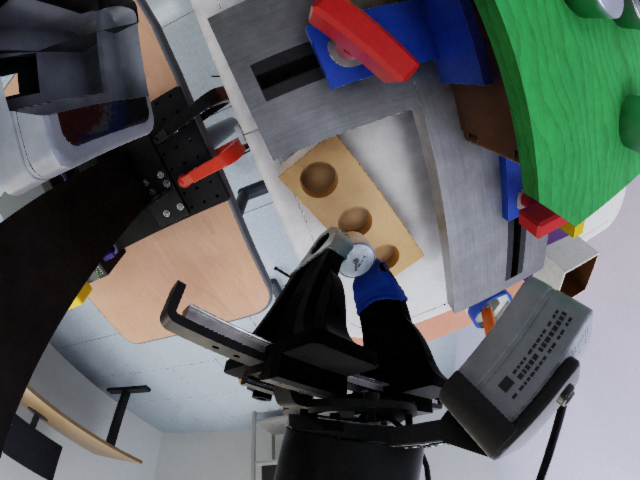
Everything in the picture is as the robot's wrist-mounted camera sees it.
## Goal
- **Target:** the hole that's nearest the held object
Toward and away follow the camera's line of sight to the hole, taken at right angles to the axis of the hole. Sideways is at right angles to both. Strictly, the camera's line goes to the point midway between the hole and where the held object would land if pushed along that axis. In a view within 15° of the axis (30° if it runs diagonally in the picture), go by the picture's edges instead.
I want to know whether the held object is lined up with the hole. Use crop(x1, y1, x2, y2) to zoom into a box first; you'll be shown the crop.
crop(290, 160, 420, 290)
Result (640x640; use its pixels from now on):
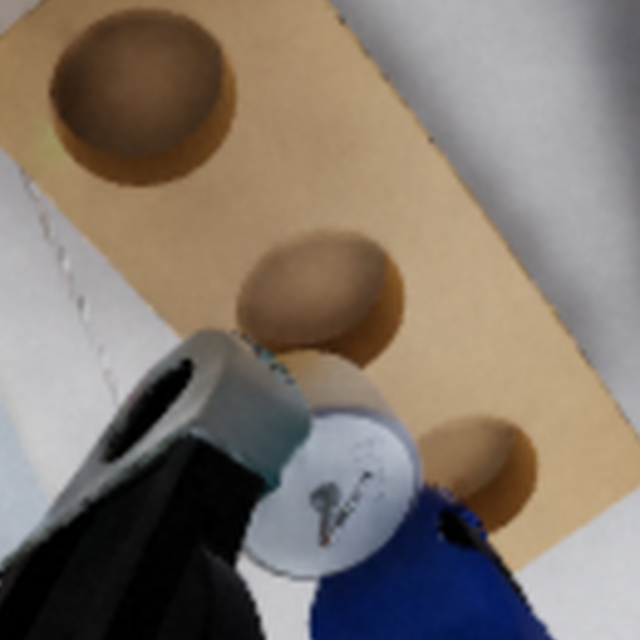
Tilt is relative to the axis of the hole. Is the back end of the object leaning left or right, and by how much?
Right, 5.7°
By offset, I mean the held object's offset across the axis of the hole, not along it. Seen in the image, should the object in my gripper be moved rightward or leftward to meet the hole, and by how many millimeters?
Rightward, 10.3 mm
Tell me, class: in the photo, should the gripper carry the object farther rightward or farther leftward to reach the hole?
It should carry it farther rightward.
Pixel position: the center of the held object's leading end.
[292, 436]
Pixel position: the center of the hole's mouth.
[321, 308]
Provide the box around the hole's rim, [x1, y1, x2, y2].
[236, 229, 405, 383]
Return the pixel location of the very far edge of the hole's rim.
[348, 376]
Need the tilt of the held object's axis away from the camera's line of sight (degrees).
34.2
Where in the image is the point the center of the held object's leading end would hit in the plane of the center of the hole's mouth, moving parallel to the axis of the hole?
[250, 316]
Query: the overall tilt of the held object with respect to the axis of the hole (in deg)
5.7
